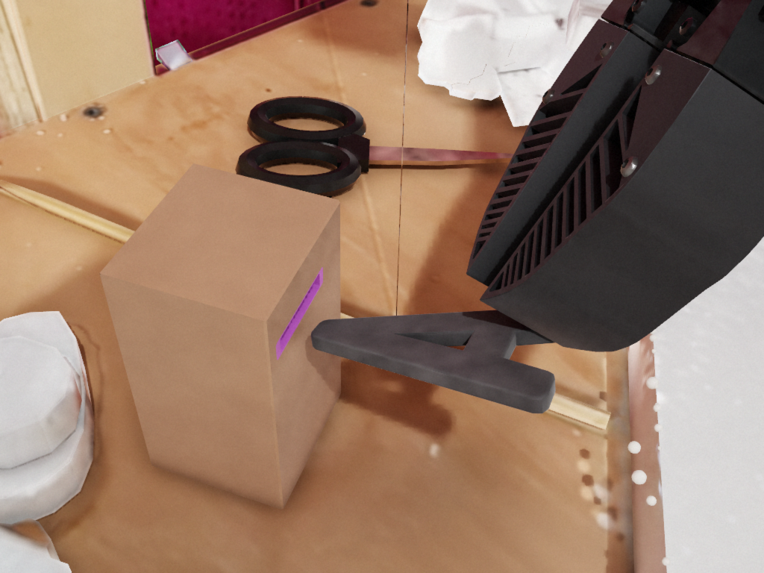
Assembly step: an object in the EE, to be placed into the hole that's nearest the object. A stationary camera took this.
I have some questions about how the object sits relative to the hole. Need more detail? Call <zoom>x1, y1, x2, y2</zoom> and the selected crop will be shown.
<zoom>200, 40, 640, 480</zoom>
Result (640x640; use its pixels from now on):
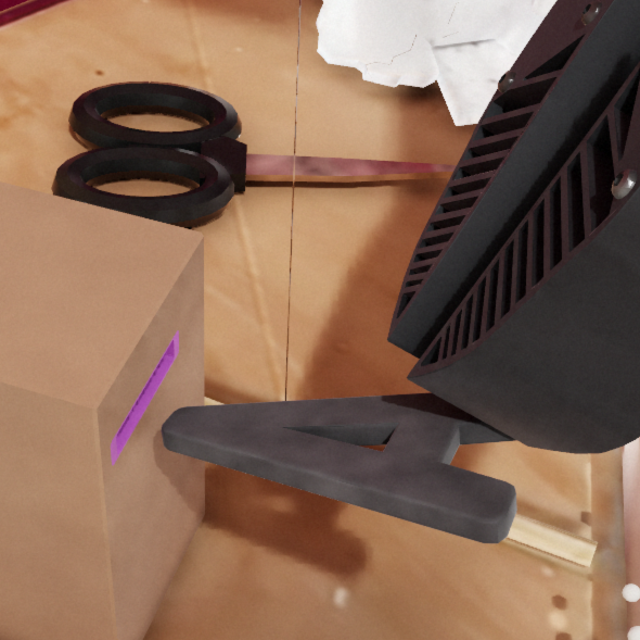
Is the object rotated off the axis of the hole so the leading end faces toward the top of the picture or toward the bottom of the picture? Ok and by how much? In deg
10° down
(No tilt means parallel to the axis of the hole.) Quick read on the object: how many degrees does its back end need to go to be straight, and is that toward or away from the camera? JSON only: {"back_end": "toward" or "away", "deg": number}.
{"back_end": "away", "deg": 11}
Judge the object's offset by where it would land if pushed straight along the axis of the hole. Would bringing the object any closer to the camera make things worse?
No
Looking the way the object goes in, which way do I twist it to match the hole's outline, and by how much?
Counterclockwise, 15°
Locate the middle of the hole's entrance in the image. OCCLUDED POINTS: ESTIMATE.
x=146, y=395
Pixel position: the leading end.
x=168, y=427
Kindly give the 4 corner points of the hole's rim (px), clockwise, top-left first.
x=173, y=338, x=174, y=358, x=117, y=456, x=116, y=436
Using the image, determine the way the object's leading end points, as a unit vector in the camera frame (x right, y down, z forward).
[-0.92, -0.06, 0.38]
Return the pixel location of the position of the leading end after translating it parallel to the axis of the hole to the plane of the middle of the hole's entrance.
x=144, y=420
